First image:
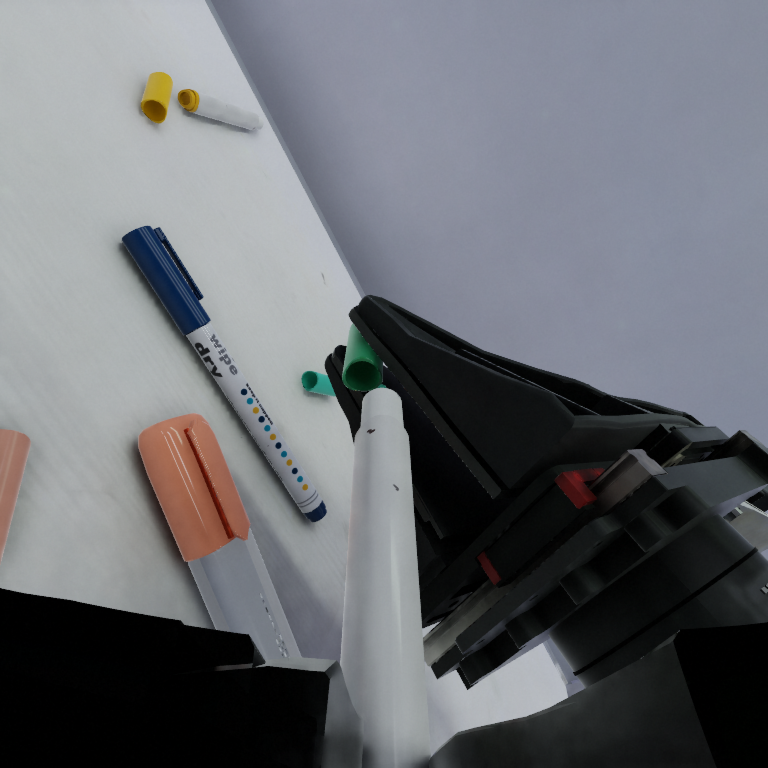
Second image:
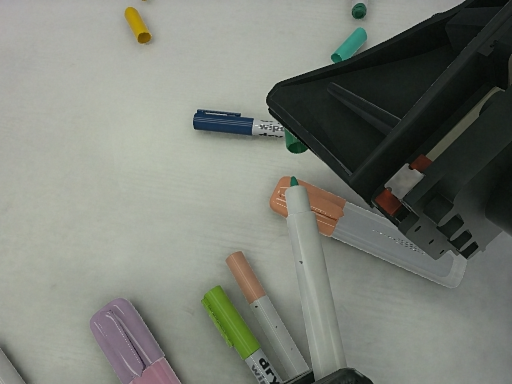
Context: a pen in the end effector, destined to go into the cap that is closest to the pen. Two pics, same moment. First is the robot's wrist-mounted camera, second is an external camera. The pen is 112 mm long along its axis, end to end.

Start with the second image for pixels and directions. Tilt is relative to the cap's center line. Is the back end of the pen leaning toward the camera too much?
No
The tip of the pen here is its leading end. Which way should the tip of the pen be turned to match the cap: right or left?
Right
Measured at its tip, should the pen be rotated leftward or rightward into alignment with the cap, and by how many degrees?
Rightward, 4°
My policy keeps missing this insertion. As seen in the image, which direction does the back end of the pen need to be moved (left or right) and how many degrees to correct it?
Left, 4 degrees
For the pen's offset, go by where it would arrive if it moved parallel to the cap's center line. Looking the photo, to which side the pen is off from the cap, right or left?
Left
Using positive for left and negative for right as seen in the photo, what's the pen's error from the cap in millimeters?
+4.1 mm
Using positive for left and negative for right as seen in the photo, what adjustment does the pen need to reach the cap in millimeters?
-4.1 mm
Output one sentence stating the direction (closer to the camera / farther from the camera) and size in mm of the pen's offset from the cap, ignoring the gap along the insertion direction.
The pen is 9.8 mm closer to the camera.
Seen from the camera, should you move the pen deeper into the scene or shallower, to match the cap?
Deeper
